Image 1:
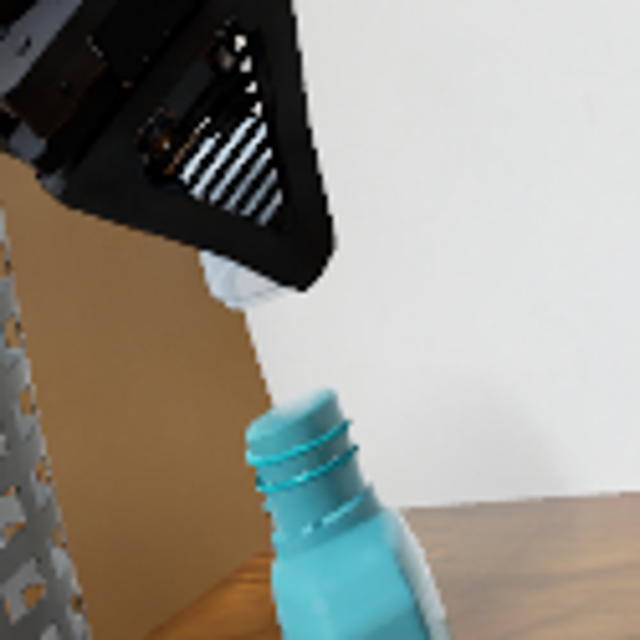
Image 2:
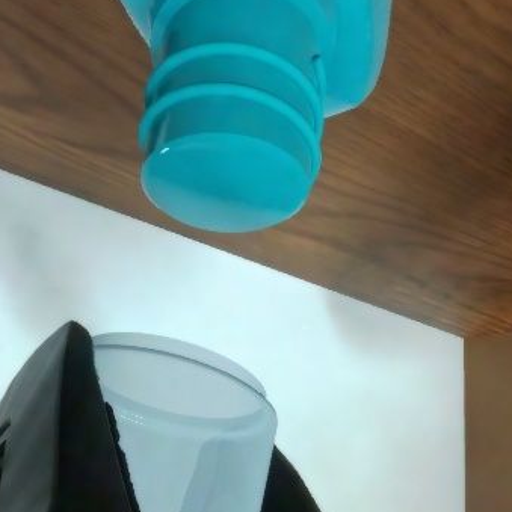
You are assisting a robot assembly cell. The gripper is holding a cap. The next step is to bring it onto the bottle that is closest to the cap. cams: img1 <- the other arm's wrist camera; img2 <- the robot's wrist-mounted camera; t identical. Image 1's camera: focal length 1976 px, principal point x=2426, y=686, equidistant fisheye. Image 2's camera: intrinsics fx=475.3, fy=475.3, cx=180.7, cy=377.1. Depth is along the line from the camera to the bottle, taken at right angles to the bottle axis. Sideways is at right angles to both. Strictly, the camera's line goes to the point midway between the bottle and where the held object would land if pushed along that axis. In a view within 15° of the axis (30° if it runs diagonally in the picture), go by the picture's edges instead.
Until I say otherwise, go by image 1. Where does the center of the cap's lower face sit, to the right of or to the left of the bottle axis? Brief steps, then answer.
Leading end at x=276, y=273, bottle at x=289, y=409
Gap along the axis ≈ 29.7 mm
Pushed straight on, it lands at x=311, y=396
Its miss has a component of 25.0 px right
Scale that way ≈ 3.92 px/mm
Offset = 25.0 / 3.92 = 6.4 mm
Answer: right

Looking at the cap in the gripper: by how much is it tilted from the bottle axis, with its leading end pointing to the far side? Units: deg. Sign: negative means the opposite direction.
14

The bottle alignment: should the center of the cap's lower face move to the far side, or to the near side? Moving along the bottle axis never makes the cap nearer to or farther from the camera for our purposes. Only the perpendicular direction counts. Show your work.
Image 1: leading end at x=276, y=273, bottle at x=289, y=409
Image 2: leading end at x=170, y=381, bottle at x=222, y=195
Let g be the gap along the axis, d the offset away from image 1's camera, and s the offset to the right in image 1
s ≈ 6.4 mm
In image 1 it looks 29.5 mm out along the axis: 0.99 g + 0.17 d = 29.5
In image 2 it looks -4.7 mm across the axis (right is positive): 0.51 d - 0.86 s = -4.7
Solving: g = 29.5 mm, d = 1.6 mm
Answer: near side

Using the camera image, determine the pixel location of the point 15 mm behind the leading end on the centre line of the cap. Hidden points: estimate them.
x=259, y=212

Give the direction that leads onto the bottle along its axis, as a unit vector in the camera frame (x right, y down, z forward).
[-0.03, 0.86, 0.51]

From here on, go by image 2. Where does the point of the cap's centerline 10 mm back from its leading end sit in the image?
x=154, y=442

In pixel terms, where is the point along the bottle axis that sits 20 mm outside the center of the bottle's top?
x=208, y=317

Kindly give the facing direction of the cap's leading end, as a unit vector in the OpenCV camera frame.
[0.23, -0.90, 0.38]

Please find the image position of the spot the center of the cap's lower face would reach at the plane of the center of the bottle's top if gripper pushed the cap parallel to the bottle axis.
x=192, y=208

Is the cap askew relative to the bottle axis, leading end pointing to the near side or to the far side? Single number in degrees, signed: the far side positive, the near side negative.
12

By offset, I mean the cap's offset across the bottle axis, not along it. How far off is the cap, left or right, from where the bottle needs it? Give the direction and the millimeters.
4.6 mm left
